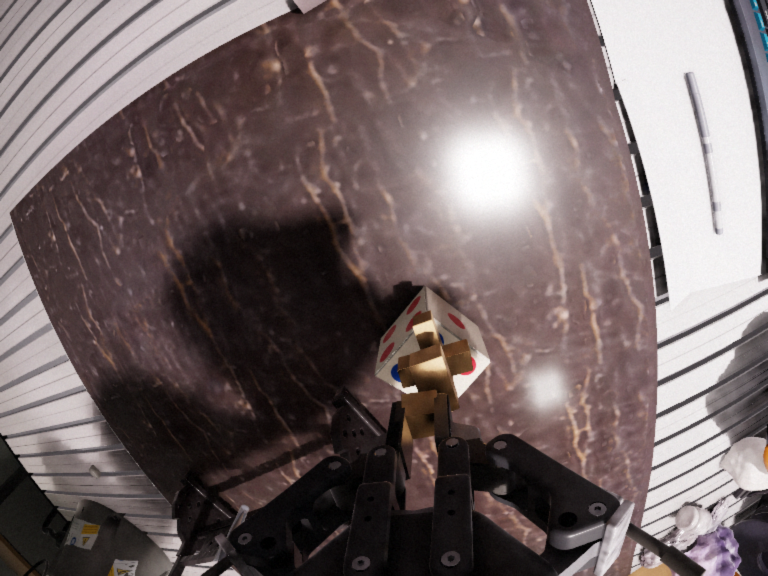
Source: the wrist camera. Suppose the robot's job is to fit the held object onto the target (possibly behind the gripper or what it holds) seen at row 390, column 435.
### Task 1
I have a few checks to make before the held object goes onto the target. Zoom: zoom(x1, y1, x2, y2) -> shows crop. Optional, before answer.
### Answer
zoom(340, 320, 490, 470)
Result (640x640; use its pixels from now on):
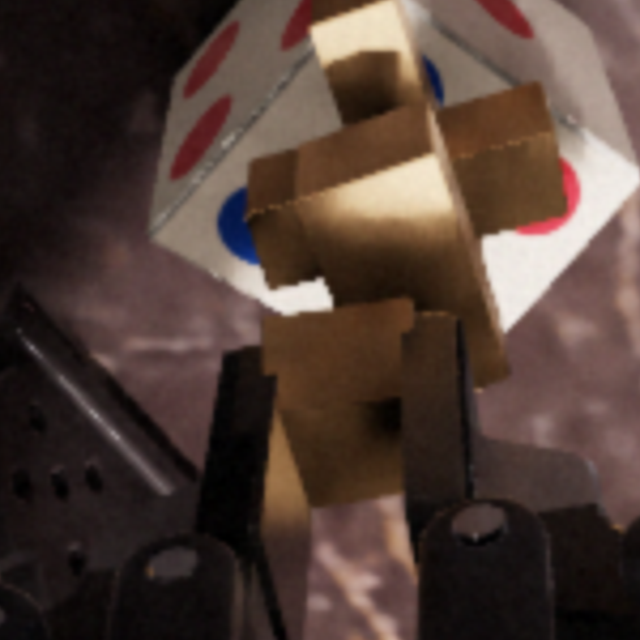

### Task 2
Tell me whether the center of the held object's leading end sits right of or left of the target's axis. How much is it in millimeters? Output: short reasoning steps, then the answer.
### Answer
Leading end at (353, 354), target at (406, 298)
Gap along the axis ≈ 5.7 mm
Pushed straight on, it lands at (353, 327)
Its miss has a component of 55.4 px left
Scale that way ≈ 8.2 px/mm
Offset = 55.4 / 8.2 = 6.8 mm
=> left, 6.8 mm

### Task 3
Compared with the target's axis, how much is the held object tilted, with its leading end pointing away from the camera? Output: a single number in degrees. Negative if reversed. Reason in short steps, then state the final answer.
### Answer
If it were straight, the held object would be seen about 36° from end-on
It's seen about 51° from end-on
Its tail end leans 51 - 36 = 15° away from the camera, so its leading end points towards the camera
=> -15

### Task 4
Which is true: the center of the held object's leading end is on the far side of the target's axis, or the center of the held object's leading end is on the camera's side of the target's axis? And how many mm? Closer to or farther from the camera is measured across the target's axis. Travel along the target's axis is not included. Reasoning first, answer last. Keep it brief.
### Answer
Leading end at (353, 354), target at (406, 298)
Gap along the axis ≈ 5.7 mm
Pushed straight on, it lands at (353, 327)
Its miss has a component of 25.2 px away from the camera
Scale that way ≈ 6.67 px/mm
Offset = 25.2 / 6.67 = 3.8 mm
=> far side, 3.8 mm

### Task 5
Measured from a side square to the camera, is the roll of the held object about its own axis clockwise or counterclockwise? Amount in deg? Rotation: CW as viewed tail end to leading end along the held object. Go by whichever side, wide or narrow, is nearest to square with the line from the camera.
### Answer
counterclockwise, 11°

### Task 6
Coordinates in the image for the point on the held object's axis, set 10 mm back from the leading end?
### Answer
(357, 420)

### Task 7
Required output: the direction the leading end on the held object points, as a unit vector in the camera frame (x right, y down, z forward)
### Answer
[0.03, -0.55, 0.83]

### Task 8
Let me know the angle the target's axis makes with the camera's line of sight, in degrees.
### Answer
34°

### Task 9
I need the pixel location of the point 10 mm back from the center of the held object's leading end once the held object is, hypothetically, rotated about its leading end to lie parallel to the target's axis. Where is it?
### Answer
(355, 404)

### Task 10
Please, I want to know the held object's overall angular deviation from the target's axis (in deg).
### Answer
15°
